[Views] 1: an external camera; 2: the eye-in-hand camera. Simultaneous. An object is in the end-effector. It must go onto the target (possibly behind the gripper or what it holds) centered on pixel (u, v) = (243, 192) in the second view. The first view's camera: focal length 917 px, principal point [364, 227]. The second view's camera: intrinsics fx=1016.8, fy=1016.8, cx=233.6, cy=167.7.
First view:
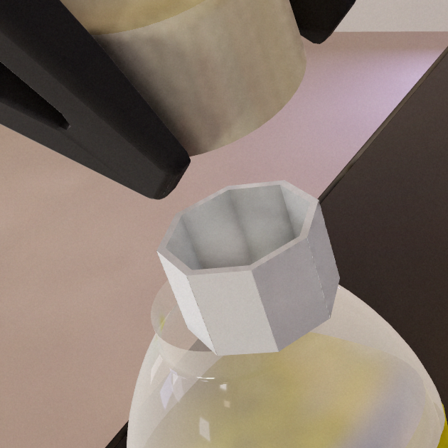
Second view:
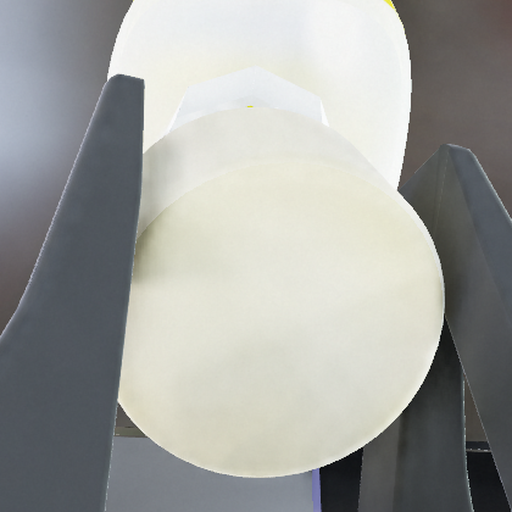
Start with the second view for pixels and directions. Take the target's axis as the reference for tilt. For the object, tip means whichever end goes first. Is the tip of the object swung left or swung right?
It's swung left.
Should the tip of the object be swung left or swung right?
It should be swung right.
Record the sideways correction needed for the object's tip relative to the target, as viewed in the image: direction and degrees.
Right, 10°
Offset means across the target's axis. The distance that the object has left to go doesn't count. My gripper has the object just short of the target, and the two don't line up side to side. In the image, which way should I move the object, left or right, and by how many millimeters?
Left, 1.5 mm
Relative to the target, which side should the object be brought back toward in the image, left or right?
Left
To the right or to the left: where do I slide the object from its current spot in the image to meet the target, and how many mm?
To the left, 1.5 mm
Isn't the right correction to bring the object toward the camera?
No
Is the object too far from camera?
No
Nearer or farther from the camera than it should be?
nearer
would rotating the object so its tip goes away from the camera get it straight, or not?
no
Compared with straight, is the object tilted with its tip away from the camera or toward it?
It's tilted with its tip away from the camera.
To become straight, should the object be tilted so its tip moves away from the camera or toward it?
It should be tilted so its tip moves toward the camera.
